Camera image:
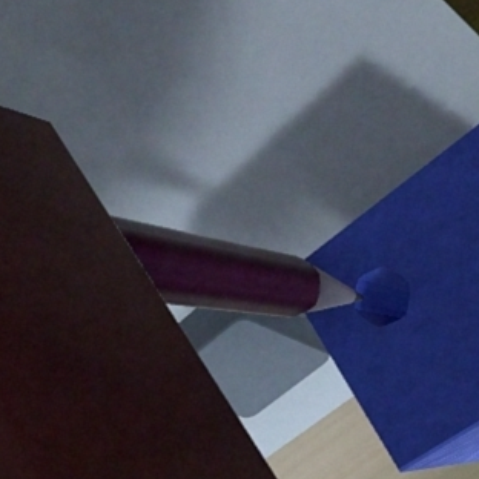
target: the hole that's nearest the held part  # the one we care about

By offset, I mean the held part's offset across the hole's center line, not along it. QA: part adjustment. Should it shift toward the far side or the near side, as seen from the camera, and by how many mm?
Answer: Near side, 2 mm
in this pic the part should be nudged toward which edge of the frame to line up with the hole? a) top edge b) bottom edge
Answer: a
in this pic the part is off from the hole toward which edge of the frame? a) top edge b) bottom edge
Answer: b
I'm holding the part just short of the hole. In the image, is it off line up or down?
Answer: down
